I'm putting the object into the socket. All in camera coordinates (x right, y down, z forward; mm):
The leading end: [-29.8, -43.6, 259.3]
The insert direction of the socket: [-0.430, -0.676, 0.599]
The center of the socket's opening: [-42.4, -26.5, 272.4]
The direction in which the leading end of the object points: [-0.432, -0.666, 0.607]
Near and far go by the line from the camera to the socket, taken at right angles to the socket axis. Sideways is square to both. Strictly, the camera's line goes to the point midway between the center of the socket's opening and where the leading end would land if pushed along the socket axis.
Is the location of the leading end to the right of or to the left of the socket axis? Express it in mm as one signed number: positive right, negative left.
+18.8
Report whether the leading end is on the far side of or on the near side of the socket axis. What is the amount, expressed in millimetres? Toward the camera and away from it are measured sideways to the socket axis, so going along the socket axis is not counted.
Near side, 16.3 mm
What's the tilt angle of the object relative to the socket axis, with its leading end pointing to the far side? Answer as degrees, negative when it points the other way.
+1
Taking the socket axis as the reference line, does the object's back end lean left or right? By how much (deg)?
0°
